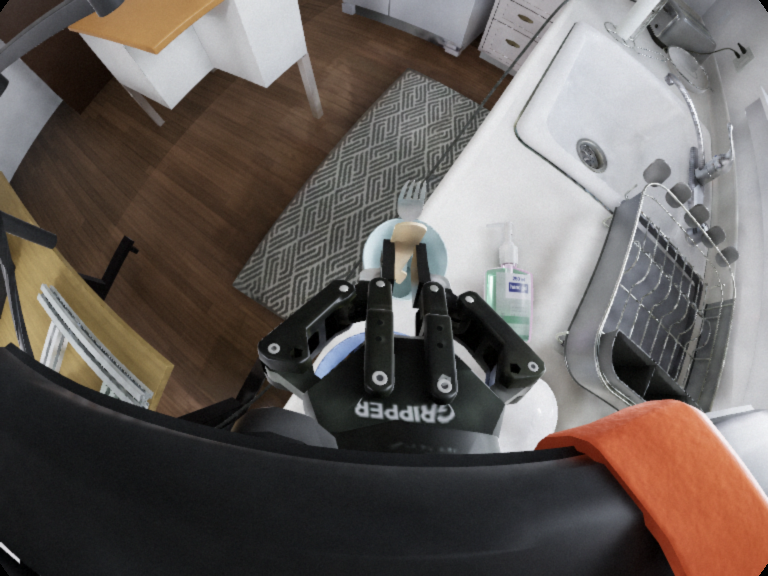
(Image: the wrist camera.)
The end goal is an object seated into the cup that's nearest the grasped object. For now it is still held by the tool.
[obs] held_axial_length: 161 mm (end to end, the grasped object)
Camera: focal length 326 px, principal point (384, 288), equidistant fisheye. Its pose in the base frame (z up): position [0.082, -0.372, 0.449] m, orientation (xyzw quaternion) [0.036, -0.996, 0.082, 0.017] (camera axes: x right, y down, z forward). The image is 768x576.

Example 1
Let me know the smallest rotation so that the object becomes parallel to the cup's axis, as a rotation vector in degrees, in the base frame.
[-1, 2, 0]

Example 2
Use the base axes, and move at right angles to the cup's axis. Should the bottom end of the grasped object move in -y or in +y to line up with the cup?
-y

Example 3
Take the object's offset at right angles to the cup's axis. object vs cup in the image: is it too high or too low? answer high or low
low

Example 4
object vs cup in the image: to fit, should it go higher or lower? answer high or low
high

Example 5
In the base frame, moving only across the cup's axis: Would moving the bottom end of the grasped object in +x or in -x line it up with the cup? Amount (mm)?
-x, 17.7 mm

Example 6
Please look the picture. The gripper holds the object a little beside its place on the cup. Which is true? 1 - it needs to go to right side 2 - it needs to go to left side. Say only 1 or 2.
1

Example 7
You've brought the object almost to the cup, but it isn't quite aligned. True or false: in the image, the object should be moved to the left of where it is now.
False

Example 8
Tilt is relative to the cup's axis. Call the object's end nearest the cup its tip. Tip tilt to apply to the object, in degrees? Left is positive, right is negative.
-2°

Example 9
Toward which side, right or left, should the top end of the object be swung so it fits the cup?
left

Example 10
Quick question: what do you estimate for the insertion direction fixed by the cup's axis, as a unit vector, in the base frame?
[0.00, 0.00, -1.00]

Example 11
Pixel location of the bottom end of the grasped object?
(387, 281)

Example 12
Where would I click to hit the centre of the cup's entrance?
(406, 257)

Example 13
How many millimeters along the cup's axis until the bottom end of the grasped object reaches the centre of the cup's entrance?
Can't tell exactly from this far: roughly 0 to 32 mm. A closer look would help.

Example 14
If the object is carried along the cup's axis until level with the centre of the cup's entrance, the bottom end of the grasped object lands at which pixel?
(387, 282)
